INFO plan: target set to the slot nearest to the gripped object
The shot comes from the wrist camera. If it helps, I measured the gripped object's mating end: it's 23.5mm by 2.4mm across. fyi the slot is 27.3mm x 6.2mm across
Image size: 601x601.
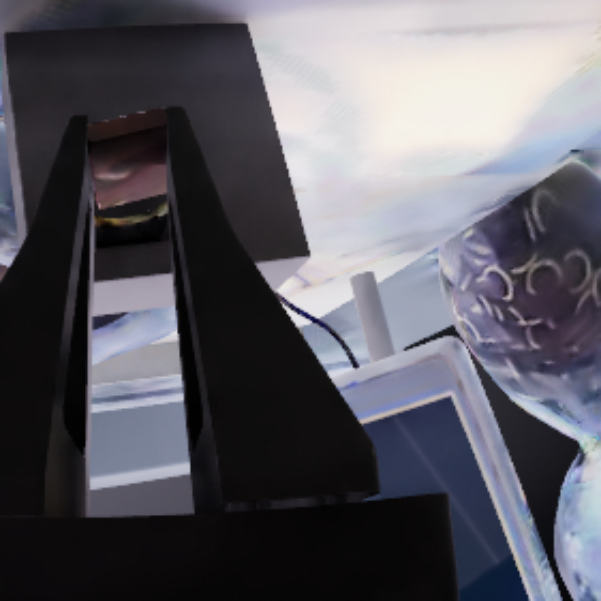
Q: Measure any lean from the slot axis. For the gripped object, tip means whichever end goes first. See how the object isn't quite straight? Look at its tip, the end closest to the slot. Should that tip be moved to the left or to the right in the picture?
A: Left

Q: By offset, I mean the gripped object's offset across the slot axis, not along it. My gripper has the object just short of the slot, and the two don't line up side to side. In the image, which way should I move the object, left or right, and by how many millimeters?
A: Left, 3.0 mm

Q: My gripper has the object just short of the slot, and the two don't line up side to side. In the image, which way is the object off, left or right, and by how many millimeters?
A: Right, 3.0 mm

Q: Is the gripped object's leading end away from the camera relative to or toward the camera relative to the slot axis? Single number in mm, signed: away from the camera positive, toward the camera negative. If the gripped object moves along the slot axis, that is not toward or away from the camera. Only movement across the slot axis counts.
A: 4.1

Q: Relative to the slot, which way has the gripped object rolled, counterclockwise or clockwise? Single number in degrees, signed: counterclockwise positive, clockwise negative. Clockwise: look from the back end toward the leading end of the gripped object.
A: 4

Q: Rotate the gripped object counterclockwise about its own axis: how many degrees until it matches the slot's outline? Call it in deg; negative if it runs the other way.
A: -4

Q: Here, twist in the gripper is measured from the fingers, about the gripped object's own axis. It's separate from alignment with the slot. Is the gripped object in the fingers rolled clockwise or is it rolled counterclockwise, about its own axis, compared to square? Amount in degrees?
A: 13 degrees counterclockwise

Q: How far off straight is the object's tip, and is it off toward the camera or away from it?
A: 4°, away from the camera

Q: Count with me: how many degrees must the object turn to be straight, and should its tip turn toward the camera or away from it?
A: 4 degrees, toward the camera.
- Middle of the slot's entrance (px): (116, 233)
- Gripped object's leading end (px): (135, 222)
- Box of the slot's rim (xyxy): [59, 217, 173, 250]
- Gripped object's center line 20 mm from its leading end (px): (132, 186)
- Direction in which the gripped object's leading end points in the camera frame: [-0.02, 0.39, 0.92]
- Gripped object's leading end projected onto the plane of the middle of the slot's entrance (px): (134, 223)
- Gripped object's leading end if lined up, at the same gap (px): (117, 232)
